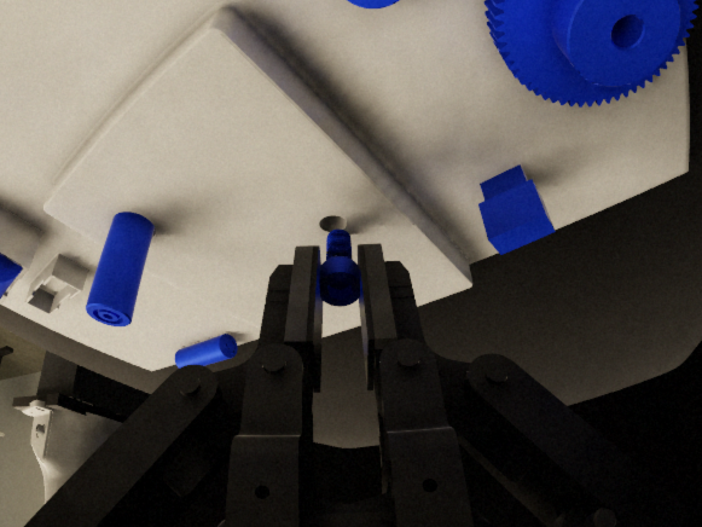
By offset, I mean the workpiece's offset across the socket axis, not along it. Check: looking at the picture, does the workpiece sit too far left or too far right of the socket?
Too far right
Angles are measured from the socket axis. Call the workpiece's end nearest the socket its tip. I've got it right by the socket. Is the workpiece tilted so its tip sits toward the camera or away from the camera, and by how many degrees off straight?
Tip away from the camera, 23°
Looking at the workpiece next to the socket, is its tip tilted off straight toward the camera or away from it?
Its tip is tilted off away from the camera.
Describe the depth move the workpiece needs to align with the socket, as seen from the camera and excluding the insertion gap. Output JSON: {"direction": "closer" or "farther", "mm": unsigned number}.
{"direction": "closer", "mm": 3.3}
